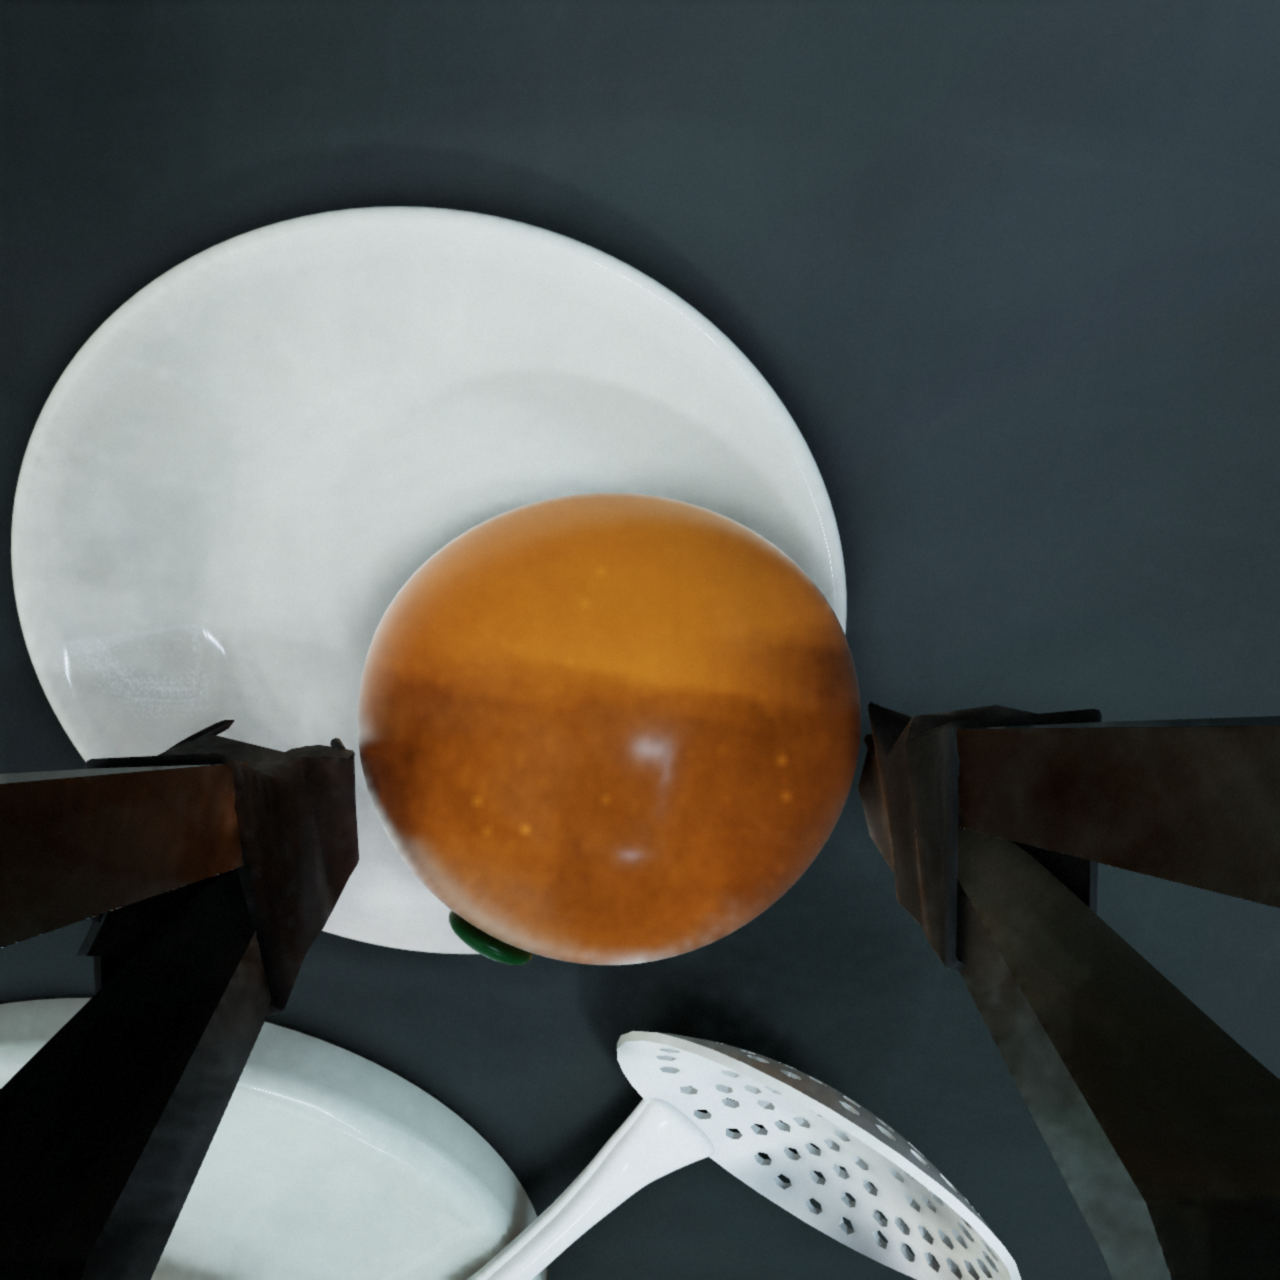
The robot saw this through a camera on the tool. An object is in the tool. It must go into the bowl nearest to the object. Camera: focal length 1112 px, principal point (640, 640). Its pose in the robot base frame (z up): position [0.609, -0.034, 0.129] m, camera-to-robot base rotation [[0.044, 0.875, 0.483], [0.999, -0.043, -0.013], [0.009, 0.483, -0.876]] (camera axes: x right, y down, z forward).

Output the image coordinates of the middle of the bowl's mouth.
(436, 640)

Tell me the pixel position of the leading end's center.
(610, 722)

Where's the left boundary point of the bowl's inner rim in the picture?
(48, 578)

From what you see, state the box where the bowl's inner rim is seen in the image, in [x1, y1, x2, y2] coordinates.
[51, 258, 811, 919]

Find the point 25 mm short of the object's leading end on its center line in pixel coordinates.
(612, 861)

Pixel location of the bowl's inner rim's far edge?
(403, 918)

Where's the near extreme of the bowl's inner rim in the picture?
(481, 255)

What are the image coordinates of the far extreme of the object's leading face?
(571, 908)

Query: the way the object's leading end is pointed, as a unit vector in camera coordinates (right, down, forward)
[-0.03, -0.48, 0.88]

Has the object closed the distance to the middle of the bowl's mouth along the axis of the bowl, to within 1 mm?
no

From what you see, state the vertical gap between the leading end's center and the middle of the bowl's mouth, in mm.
8.6 mm

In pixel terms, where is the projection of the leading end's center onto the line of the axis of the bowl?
(425, 676)

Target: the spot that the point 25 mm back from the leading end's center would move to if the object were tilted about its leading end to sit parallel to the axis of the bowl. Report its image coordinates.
(607, 862)

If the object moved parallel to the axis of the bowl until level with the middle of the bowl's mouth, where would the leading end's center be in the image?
(611, 684)

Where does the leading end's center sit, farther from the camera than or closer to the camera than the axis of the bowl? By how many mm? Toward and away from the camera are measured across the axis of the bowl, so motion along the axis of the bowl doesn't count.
farther, 2.3 mm

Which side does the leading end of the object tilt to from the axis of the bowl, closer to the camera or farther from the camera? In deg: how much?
farther, 1°

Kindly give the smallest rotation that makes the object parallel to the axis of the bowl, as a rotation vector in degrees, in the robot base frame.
[1, 0, 0]

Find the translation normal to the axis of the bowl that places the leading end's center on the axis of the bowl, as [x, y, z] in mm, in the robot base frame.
[-7.3, -20.9, 0.0]

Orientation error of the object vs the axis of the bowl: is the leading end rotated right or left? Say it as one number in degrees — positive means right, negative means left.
-1

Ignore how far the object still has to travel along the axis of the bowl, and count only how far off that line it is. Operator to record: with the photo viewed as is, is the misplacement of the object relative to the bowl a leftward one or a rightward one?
Rightward

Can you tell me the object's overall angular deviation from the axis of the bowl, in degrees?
1°
